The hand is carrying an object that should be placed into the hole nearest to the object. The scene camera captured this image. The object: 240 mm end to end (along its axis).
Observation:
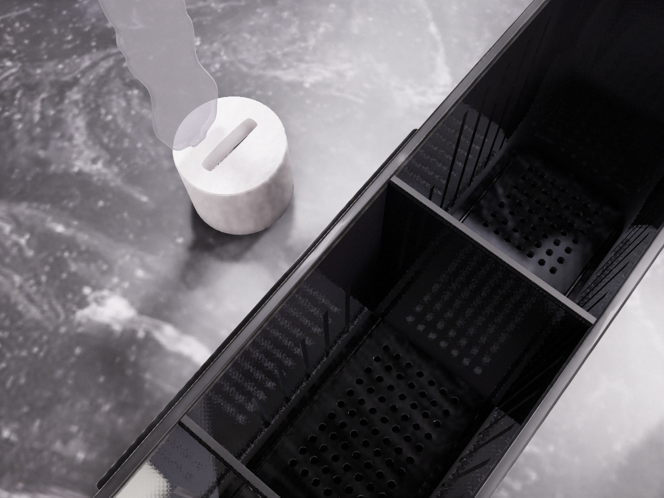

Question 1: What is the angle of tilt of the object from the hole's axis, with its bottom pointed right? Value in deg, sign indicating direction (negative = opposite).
1
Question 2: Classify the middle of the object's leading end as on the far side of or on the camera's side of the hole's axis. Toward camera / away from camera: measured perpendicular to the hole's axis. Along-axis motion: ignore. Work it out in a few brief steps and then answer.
Bottom at [198, 142], hole at [229, 143]
Gap along the axis ≈ 1.2 mm
Pushed straight in, it lands at [199, 144]
Its miss has a component of 8.7 px away from the camera
Scale that way ≈ 2.36 px/mm
Offset = 8.7 / 2.36 = 3.7 mm
Final answer: far side
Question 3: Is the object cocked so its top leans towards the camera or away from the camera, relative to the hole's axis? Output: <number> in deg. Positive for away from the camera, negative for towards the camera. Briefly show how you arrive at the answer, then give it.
If it were straight, the object would be seen about 33° from end-on
It's seen about 44° from end-on
Its top leans 44 - 33 = 11° away from the camera, so its bottom points towards the camera
Final answer: 11
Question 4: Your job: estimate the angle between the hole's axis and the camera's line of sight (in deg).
32 degrees
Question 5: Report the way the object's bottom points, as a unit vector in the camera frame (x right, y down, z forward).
[0.12, 0.54, 0.83]
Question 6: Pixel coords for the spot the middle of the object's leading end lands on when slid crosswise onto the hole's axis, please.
[228, 142]
